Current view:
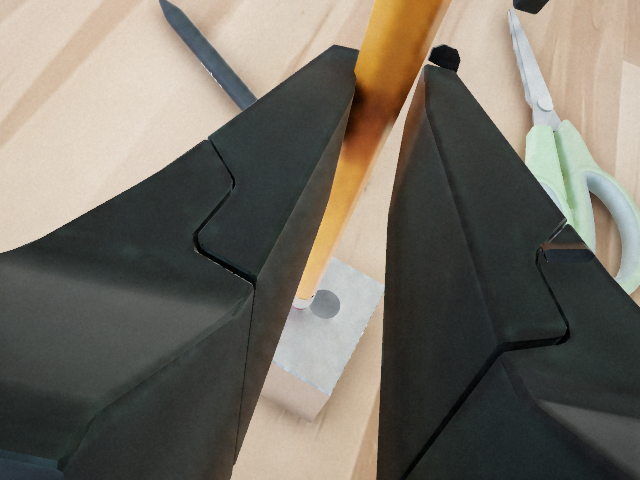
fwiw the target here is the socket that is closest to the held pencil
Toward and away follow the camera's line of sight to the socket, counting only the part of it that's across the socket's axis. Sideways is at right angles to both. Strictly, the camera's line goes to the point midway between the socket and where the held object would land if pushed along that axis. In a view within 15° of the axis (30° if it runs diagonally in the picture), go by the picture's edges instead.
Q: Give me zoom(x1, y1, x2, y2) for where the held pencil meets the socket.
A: zoom(210, 210, 370, 370)
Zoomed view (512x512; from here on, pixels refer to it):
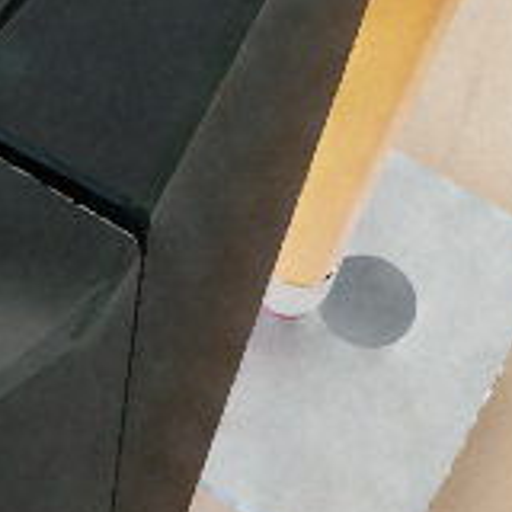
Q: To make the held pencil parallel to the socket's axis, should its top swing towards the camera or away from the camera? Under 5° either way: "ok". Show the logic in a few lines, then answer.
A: Lower end at [286, 290]
50 mm back along its center line: [338, 151]
If it were straight, that would be at [395, 21]
The difference has a component of 130.3 px towards the camera
At about 10.27 px/mm, that's 130.3 / 10.27 = 12.7 mm
Its top leans asin(12.7 / 50) = 15° that way, so its lower end points away from the camera
Answer: Away
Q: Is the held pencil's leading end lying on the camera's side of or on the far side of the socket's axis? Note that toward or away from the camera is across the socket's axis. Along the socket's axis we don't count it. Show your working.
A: Lower end at [286, 290], socket at [366, 300]
Gap along the axis ≈ 3.3 mm
Pushed straight in, it lands at [281, 303]
Its miss has a component of 38.4 px towards the camera
Scale that way ≈ 8.39 px/mm
Offset = 38.4 / 8.39 = 4.6 mm
Answer: Camera's side
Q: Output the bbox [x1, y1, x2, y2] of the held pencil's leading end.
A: [254, 258, 318, 321]
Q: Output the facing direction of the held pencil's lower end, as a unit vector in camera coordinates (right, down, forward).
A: [-0.11, 0.31, 0.94]
